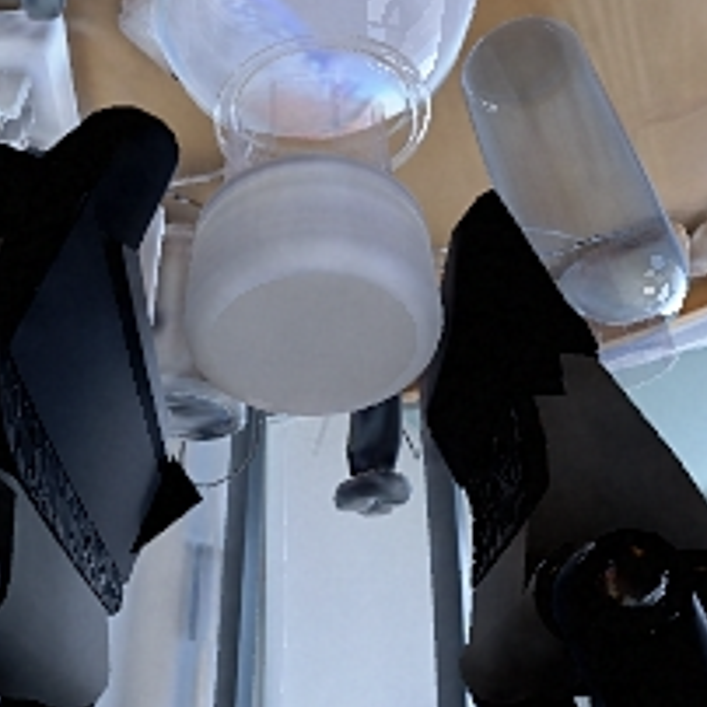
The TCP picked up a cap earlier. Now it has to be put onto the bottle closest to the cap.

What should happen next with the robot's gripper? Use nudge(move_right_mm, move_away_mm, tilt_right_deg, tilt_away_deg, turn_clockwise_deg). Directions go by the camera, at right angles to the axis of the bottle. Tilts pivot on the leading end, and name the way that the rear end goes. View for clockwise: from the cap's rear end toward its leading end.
nudge(0.1, 2.5, 0, 15, 0)

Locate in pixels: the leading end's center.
[311, 246]

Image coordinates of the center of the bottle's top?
[309, 198]

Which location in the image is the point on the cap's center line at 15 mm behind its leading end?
[313, 332]

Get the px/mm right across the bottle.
7.2

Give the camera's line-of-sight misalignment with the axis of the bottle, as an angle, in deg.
52 degrees

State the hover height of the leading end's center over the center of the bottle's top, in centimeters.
0.99 cm

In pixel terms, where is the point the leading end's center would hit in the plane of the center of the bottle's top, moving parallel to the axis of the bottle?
[309, 187]
